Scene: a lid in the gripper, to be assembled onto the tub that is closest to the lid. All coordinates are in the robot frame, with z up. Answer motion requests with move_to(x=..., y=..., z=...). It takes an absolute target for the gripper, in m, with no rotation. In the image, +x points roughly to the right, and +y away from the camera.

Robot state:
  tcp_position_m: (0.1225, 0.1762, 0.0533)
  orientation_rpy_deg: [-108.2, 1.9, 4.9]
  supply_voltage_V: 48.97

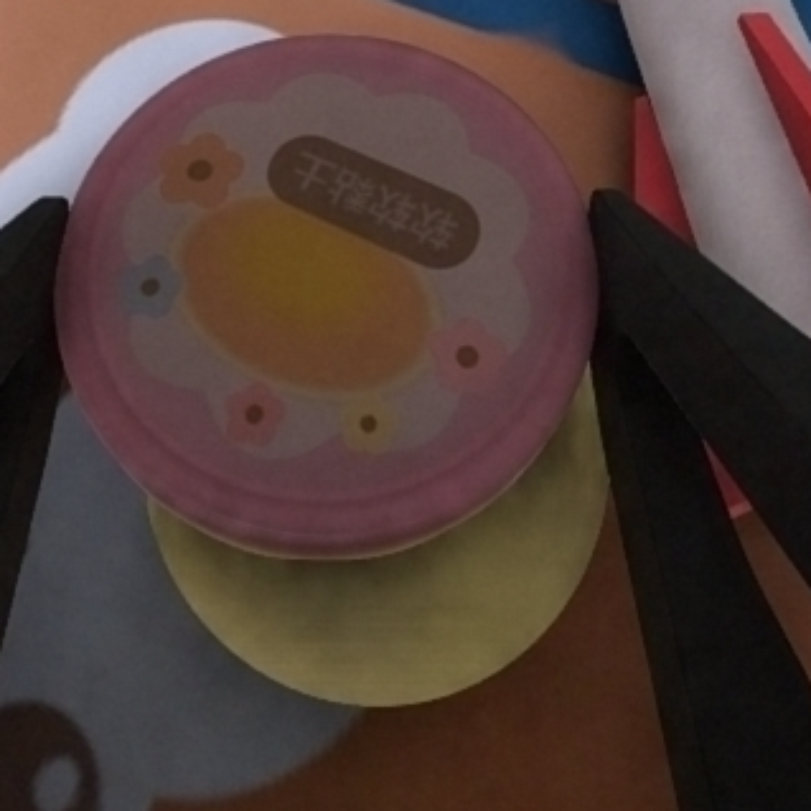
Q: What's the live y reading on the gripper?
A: 0.1762
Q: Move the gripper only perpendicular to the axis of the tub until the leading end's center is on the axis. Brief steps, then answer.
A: Now at (0.1225, 0.1762, 0.0533)
Move by (0.0062, -0.0113, 0.0000)
x: 0.1225 + 0.0062 = 0.1287
y: 0.1762 - 0.0113 = 0.1649
z: 0.0533 + 0.0000 = 0.0533
Final answer: move_to(x=0.1287, y=0.1649, z=0.0533)
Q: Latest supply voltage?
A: 48.97 V
